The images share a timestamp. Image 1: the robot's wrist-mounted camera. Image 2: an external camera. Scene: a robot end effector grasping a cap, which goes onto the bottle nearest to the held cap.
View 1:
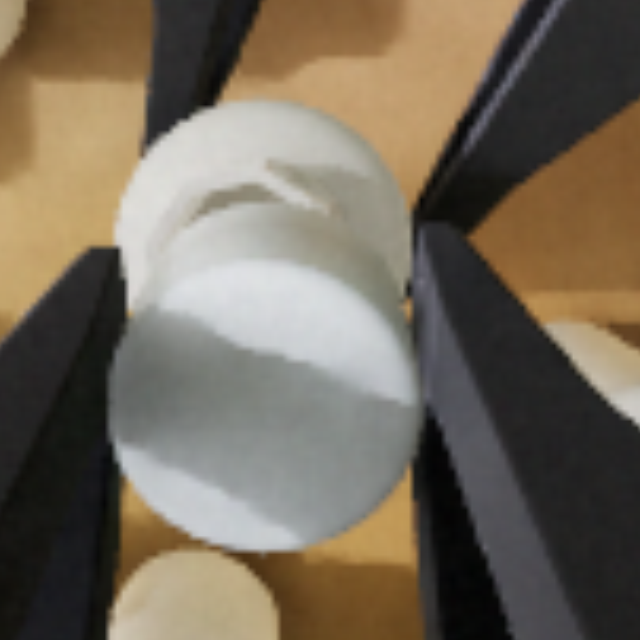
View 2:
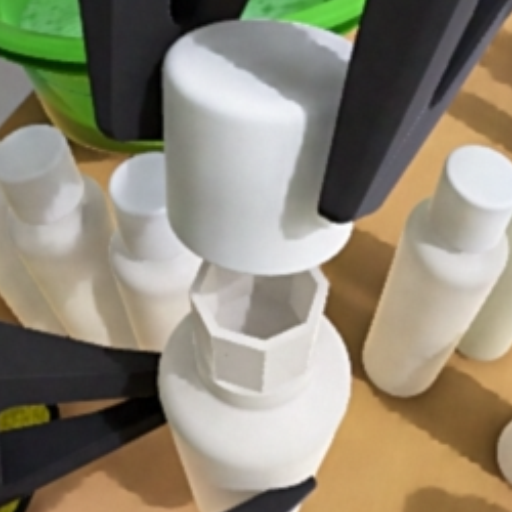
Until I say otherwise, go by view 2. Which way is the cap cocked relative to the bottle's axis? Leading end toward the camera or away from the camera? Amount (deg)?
10 deg toward

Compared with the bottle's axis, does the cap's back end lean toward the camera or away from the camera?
Away

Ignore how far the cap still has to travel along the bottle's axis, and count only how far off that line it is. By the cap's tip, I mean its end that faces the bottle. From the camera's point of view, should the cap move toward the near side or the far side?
Toward the near side.

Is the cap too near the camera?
No

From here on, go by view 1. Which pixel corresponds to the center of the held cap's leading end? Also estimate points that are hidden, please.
[270, 331]

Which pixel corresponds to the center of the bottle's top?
[242, 264]

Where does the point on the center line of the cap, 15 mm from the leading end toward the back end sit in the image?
[266, 383]

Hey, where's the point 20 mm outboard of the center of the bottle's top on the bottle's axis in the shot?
[225, 281]

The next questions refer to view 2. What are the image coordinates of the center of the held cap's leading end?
[259, 209]

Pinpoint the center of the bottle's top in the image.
[258, 287]

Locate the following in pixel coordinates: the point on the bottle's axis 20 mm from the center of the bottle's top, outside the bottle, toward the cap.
[261, 193]

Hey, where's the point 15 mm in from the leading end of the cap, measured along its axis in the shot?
[268, 115]

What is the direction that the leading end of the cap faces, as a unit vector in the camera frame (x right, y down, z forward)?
[-0.04, 0.61, 0.79]

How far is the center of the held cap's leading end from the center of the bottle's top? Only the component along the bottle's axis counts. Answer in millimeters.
9 mm

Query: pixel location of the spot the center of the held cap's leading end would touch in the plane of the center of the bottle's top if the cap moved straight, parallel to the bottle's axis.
[258, 250]

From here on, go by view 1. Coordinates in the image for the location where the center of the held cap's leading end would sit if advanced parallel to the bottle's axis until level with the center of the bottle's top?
[275, 320]

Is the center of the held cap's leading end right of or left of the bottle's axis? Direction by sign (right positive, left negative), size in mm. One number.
3

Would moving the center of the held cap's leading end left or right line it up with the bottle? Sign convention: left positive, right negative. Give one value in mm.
3
